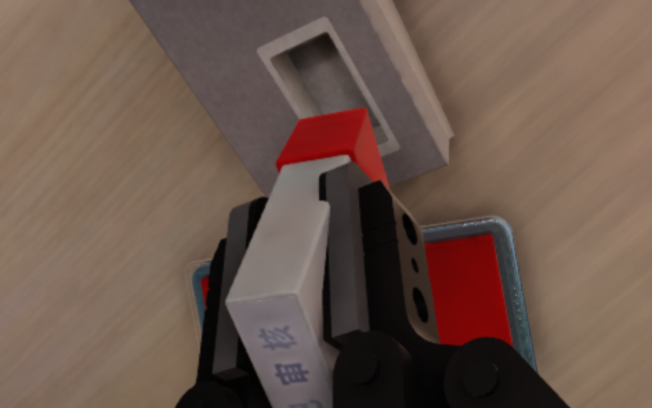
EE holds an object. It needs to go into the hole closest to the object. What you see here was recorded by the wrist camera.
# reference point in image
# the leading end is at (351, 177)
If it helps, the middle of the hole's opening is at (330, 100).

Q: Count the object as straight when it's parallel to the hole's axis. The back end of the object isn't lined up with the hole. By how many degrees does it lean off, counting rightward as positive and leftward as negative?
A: -2°
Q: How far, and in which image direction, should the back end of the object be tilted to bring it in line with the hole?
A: 2° to the right
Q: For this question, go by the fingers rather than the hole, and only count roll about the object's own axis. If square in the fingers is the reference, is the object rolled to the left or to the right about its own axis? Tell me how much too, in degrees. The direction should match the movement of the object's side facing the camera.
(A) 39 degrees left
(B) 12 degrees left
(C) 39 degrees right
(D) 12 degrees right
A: D
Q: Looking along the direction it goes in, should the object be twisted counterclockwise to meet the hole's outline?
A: Yes.
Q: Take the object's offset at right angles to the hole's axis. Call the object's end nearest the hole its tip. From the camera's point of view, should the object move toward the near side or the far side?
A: Toward the near side.
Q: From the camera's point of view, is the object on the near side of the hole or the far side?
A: The far side.
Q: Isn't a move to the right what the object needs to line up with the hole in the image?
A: No
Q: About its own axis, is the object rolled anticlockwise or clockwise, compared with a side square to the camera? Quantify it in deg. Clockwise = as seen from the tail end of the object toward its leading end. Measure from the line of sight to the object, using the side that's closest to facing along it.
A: 30 degrees anticlockwise
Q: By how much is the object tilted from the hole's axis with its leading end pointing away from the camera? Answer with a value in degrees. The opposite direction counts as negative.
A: 2
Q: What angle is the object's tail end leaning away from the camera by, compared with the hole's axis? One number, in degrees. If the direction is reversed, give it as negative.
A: -2
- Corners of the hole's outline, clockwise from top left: (268, 58), (327, 30), (389, 140), (333, 163)
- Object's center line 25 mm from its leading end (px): (334, 233)
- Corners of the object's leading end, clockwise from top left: (297, 119), (366, 106), (402, 231), (338, 240)
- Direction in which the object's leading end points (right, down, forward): [0.10, -0.45, 0.89]
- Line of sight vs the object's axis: 32 degrees
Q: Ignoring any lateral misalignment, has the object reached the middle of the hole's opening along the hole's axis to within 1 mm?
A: No
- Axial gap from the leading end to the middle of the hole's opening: 34 mm
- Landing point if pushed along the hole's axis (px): (367, 117)
